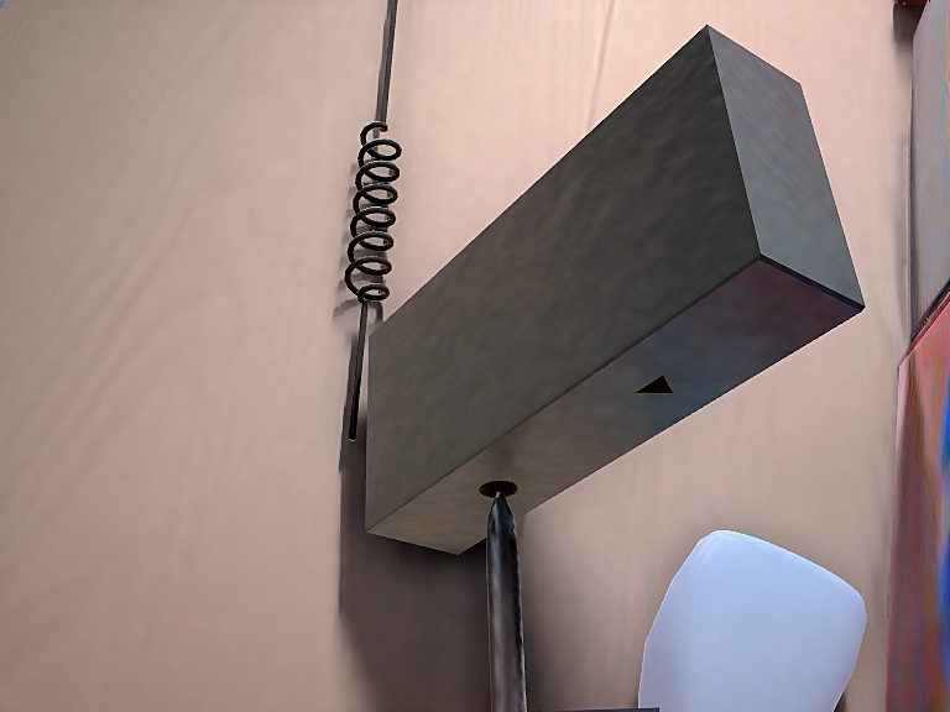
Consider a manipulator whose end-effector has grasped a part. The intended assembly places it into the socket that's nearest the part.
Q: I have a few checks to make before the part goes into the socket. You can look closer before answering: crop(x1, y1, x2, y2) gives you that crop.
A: crop(400, 430, 630, 660)
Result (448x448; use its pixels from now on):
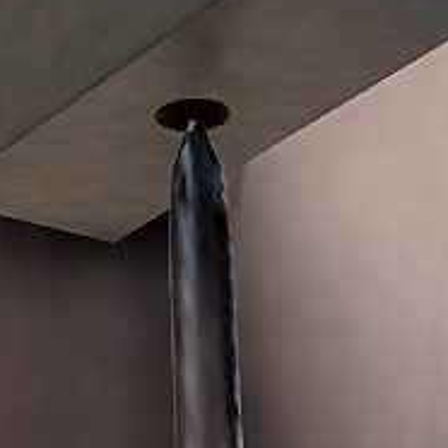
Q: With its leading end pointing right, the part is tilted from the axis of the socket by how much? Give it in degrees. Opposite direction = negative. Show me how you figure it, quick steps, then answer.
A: Leading end at (195, 121)
30 mm back along its center line: (207, 405)
If it were straight, that would be at (212, 423)
The difference has a component of 3.7 px left
At about 11.25 px/mm, that's 3.7 / 11.25 = 0.3 mm
Its back end leans asin(0.3 / 30) = 1° that way, so its leading end points right
=> 1
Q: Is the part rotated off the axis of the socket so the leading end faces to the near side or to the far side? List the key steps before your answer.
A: If it were straight, the part would be seen about 64° from end-on
It's seen about 56° from end-on
Its back end leans 64 - 56 = 8° to the near side, so its leading end points to the far side
=> Far side
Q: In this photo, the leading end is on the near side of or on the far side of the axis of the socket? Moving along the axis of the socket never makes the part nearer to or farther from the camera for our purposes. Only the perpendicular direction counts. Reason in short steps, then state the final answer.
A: Leading end at (195, 121), socket at (192, 115)
Gap along the axis ≈ 2.3 mm
Pushed straight in, it lands at (194, 100)
Its miss has a component of 14.9 px to the near side
Scale that way ≈ 4.56 px/mm
Offset = 14.9 / 4.56 = 3.3 mm
=> Near side
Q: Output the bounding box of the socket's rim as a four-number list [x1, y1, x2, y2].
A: [154, 98, 229, 131]
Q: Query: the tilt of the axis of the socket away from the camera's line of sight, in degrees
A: 64°
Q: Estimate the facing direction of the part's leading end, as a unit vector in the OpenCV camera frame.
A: [-0.02, -0.75, 0.66]
